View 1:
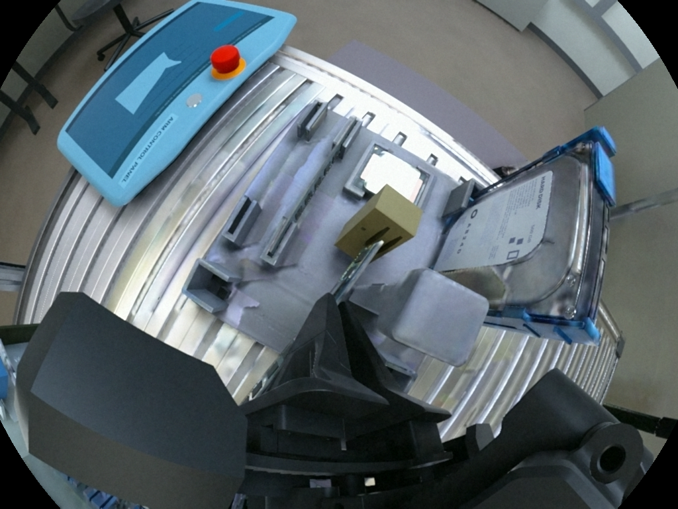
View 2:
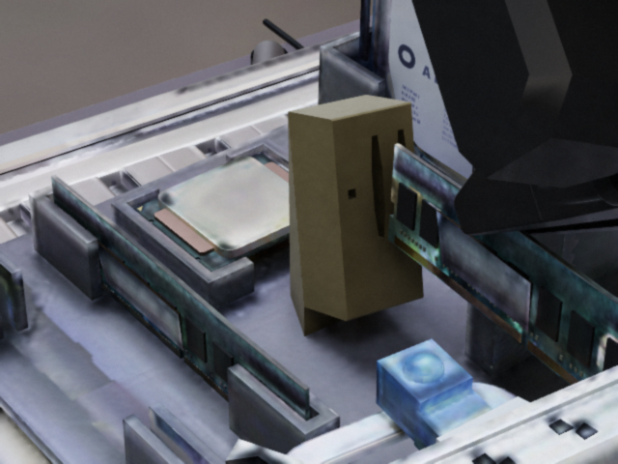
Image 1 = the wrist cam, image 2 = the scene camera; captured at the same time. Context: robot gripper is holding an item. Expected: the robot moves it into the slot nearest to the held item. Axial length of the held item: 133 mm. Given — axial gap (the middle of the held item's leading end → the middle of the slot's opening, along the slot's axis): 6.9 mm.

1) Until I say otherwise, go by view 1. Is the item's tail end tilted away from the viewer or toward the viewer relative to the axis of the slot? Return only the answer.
Away
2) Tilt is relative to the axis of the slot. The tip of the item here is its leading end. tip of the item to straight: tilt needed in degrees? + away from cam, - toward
+9°
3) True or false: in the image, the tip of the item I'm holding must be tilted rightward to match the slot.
False
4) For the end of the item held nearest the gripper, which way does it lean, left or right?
left
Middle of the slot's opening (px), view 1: x=375, y=237
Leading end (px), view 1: x=371, y=246
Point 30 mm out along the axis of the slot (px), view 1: x=358, y=276
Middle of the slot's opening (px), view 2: x=378, y=187
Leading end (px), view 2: x=393, y=192
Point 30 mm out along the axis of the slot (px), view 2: x=443, y=202
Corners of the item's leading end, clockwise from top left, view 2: x=394, y=144, x=399, y=143, x=392, y=238, x=387, y=239
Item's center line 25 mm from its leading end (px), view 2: x=437, y=225
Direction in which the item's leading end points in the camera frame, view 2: [-0.46, -0.40, 0.79]
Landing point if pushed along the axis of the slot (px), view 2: x=378, y=188
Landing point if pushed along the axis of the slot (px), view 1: x=375, y=237
